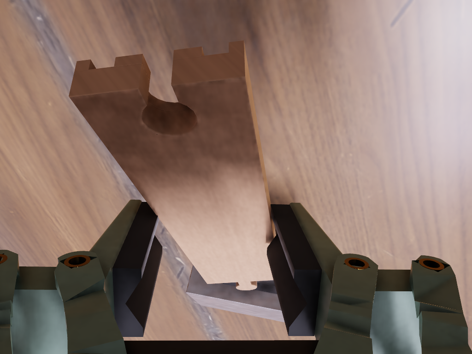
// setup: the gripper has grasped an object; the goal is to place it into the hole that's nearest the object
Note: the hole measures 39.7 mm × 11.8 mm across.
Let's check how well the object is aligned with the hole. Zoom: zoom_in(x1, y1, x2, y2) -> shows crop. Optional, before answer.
zoom_in(140, 150, 320, 330)
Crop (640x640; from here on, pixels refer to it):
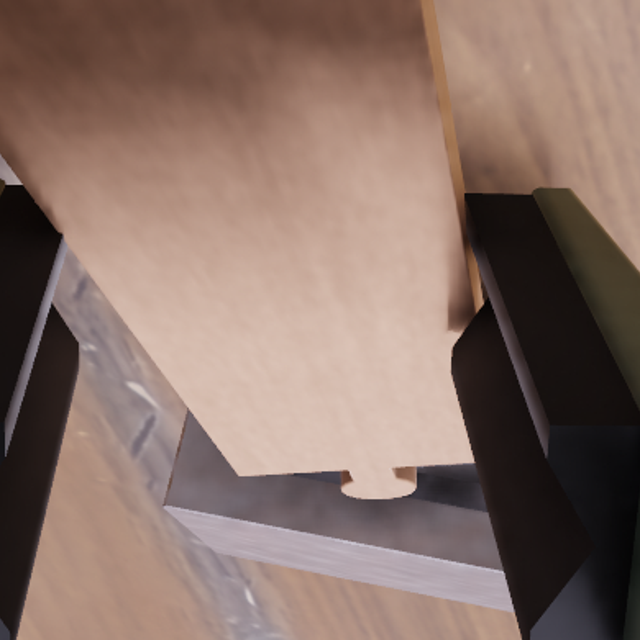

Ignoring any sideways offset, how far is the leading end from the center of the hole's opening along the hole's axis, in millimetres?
Can't tell exactly from nearly end-on: roughly 2 to 28 mm. A look from the side would settle it.
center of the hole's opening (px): (377, 454)

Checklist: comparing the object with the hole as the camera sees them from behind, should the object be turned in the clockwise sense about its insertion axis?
Yes

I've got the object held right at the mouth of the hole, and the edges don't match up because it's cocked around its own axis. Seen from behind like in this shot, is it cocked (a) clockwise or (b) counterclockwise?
b
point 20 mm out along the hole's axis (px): (364, 423)

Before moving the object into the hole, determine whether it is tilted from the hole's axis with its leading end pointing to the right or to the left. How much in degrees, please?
right, 1°

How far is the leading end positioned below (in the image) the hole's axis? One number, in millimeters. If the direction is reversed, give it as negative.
+3.4

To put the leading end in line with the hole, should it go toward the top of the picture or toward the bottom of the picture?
up
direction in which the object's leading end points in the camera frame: [0.14, 0.49, 0.86]

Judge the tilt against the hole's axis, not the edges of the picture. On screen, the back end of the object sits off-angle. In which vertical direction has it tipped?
Up
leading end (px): (382, 465)
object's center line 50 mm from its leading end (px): (335, 356)
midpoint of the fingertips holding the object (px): (269, 278)
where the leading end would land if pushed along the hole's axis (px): (386, 474)
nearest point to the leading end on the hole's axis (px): (373, 444)
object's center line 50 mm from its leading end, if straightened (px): (341, 377)
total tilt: 3°
